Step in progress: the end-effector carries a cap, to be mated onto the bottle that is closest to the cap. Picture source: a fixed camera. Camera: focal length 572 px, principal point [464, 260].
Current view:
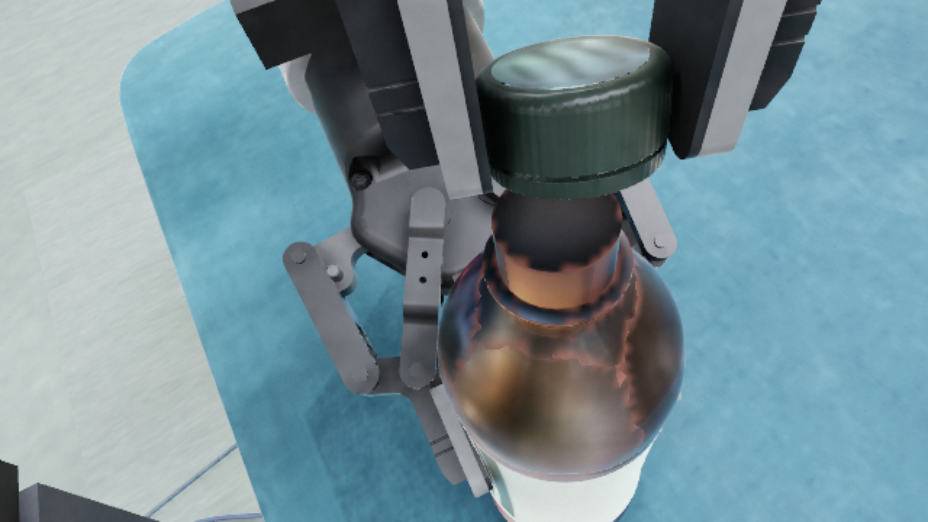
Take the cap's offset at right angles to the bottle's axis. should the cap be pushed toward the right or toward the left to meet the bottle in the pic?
toward the left

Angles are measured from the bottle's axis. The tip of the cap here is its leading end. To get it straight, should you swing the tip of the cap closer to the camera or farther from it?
farther

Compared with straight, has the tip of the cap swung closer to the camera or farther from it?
closer

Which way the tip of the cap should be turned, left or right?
It should be turned to the left.

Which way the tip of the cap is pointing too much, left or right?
It points too much to the right.

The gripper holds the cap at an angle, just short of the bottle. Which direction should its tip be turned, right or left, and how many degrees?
Left, 3.5 degrees

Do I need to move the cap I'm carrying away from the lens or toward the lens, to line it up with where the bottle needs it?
I need to move it away from the lens.

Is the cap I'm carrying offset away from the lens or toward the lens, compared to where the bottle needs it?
It's offset toward the lens.
